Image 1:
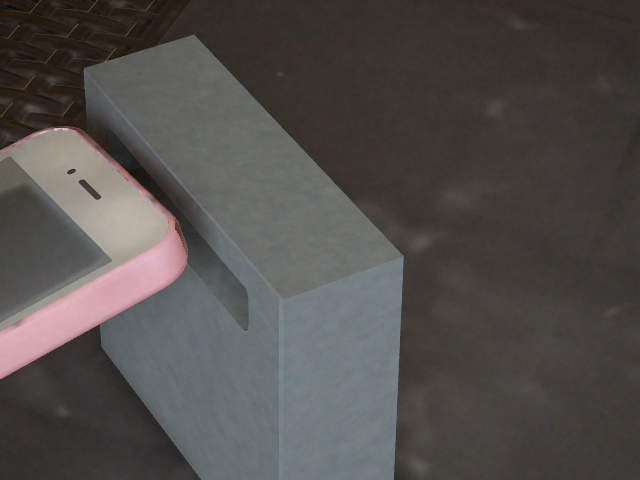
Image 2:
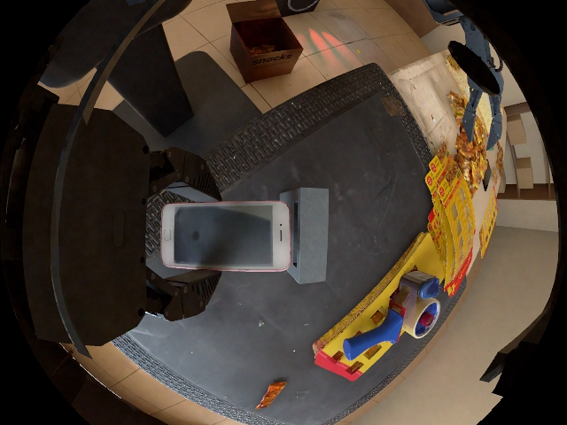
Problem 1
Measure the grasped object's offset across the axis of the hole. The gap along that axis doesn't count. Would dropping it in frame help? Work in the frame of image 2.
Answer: No
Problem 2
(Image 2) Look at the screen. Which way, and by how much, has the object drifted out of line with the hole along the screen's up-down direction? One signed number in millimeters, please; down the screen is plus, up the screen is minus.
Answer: +1 mm
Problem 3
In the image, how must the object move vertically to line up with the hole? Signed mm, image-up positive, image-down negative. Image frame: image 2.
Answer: +1 mm
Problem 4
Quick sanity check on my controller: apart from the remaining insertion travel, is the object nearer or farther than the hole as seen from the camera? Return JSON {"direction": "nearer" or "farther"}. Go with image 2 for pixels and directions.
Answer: {"direction": "nearer"}
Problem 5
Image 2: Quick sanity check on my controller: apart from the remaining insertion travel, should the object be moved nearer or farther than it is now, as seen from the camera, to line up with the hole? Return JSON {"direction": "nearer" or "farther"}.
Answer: {"direction": "farther"}
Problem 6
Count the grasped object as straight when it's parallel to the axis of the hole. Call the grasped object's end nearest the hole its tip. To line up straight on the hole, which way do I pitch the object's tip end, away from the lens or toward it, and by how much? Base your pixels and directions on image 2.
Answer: Away from the lens, 12°
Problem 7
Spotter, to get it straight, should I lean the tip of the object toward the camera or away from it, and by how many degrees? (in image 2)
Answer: Away from the camera, 12°
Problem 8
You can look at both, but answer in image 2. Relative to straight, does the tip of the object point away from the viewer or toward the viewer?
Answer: toward
